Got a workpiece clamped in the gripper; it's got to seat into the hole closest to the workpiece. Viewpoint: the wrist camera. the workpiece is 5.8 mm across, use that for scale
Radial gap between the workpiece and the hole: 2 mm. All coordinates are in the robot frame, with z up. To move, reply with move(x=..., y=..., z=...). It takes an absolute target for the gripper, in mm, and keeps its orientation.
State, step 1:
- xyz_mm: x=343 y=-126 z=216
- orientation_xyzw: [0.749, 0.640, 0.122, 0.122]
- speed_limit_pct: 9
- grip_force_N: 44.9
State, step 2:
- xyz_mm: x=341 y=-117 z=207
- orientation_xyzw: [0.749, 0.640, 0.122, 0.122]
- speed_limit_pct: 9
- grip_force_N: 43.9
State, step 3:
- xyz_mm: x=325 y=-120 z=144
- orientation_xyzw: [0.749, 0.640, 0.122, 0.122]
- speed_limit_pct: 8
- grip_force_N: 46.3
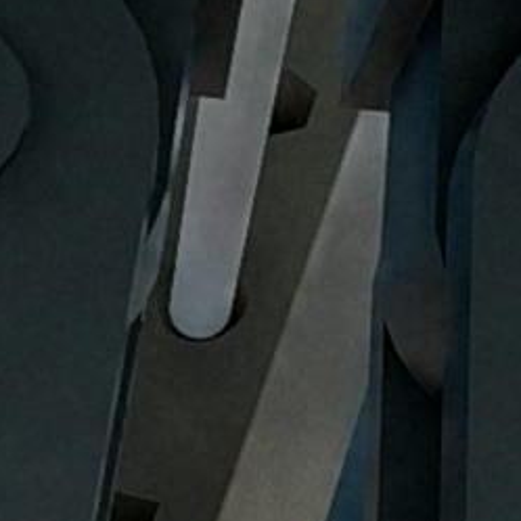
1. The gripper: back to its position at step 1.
move(x=343, y=-126, z=216)
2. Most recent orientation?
[0.749, 0.640, 0.122, 0.122]
